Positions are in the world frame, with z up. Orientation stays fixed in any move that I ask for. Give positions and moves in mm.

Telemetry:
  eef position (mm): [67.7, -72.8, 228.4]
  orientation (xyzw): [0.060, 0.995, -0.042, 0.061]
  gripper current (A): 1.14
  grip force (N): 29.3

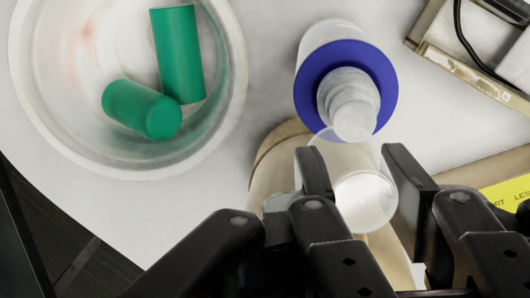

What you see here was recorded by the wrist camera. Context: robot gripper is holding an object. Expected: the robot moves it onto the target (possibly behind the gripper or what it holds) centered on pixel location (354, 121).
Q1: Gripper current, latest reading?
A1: 1.14 A
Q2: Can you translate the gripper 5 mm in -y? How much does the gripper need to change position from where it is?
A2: [0.0, -5.0, 0.0]
